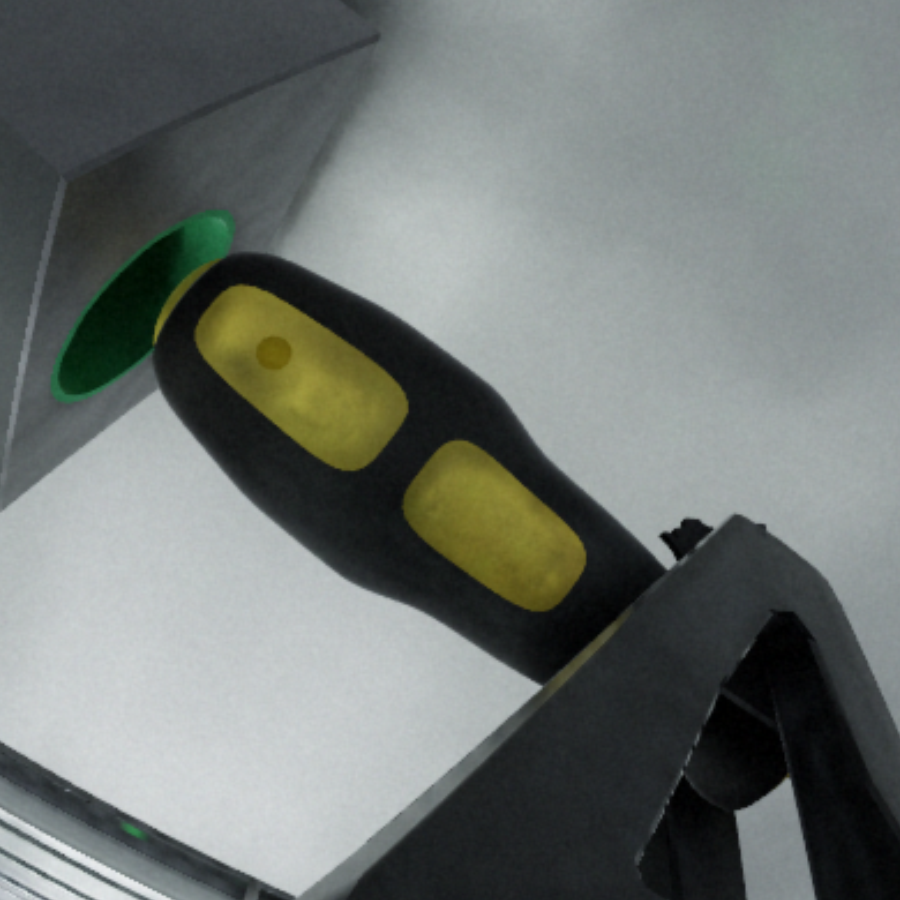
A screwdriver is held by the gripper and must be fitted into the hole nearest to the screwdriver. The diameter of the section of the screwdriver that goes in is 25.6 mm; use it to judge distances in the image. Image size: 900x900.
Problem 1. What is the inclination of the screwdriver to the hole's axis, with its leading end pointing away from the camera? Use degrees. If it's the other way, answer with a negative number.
1.4
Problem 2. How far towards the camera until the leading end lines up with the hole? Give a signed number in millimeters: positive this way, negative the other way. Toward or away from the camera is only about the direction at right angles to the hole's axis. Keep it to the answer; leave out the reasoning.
-5.2
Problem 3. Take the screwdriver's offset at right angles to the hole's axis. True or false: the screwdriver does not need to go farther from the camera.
False
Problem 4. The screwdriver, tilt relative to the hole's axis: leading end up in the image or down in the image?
down
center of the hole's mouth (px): (145, 308)
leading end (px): (179, 294)
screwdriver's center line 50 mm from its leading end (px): (539, 575)
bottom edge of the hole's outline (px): (66, 395)
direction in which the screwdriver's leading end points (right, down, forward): [-0.79, -0.61, 0.00]
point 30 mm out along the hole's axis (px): (330, 484)
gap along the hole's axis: 3.6 mm
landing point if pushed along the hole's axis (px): (157, 273)
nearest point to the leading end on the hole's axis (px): (165, 328)
